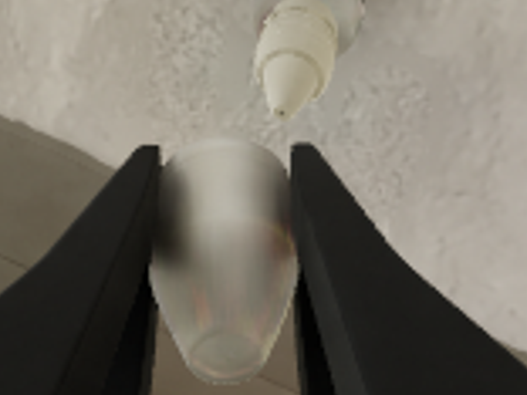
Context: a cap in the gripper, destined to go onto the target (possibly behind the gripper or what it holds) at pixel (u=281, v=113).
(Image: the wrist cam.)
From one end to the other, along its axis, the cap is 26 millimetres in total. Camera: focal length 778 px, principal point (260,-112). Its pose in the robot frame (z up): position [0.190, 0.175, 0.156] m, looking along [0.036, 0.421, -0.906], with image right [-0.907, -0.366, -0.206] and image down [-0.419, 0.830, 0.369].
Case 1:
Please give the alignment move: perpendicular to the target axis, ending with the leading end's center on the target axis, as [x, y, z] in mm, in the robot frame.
[-4.3, -4.1, 0.0]
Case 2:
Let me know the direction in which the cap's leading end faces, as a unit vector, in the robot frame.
[0.24, 0.11, -0.96]
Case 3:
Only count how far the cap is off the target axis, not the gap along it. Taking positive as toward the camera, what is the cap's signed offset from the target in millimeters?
-3.5 mm
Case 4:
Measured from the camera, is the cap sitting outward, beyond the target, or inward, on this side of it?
Outward
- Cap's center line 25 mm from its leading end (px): (226,353)
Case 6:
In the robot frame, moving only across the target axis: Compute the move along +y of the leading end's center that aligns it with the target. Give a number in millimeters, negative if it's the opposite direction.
-4.1
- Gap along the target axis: 15.7 mm
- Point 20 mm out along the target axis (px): (254,207)
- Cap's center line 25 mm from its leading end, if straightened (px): (167,351)
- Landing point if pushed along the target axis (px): (247,120)
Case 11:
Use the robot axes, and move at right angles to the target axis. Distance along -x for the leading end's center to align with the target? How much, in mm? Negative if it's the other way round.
+4.3
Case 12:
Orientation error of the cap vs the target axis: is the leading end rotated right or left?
Left
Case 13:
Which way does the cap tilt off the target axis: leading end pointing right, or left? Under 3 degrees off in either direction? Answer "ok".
Left
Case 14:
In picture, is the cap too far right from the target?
No
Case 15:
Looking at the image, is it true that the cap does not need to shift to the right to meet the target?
No
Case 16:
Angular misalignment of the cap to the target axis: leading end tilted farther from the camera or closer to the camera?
Farther
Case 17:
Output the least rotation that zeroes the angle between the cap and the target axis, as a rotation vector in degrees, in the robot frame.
[-6, 14, 0]
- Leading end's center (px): (222,190)
